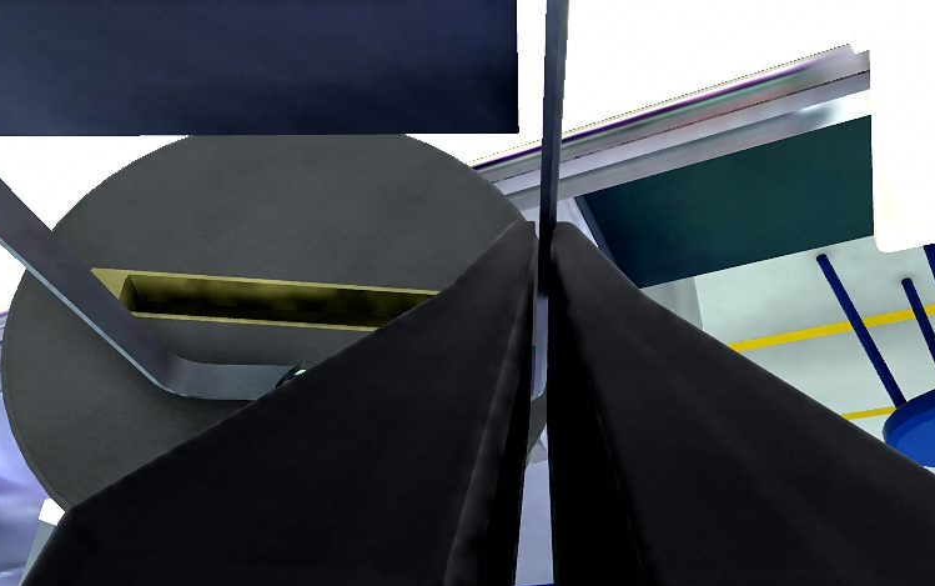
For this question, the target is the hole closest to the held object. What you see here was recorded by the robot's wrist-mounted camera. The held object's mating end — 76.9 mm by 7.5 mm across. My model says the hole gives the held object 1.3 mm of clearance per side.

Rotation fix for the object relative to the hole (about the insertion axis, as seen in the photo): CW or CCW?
CCW
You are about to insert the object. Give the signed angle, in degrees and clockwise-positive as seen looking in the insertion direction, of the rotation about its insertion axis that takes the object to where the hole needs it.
-2.1°
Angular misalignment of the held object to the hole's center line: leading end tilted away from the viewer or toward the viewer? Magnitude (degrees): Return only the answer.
4.6 deg away
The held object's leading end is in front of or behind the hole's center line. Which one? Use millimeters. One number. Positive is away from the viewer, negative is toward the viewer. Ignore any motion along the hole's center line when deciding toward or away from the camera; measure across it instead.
-28.0
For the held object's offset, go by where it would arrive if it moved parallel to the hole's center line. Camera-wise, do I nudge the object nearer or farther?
farther
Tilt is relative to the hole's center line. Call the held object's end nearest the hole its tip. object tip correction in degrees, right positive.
-10.9
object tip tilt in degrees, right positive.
10.9
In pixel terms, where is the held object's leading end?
(355, 387)
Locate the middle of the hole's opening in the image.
(298, 303)
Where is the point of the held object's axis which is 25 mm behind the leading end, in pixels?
(326, 335)
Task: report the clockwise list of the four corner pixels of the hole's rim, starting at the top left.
(126, 274), (469, 296), (469, 333), (114, 310)
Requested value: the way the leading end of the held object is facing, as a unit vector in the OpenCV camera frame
[0.07, 0.46, 0.88]
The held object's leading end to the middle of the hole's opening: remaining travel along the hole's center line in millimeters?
9.4 mm
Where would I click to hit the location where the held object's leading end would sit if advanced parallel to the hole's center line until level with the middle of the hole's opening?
(356, 407)
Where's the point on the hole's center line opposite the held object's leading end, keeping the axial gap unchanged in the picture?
(295, 280)
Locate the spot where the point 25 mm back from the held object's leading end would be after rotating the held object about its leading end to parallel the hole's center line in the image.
(352, 321)
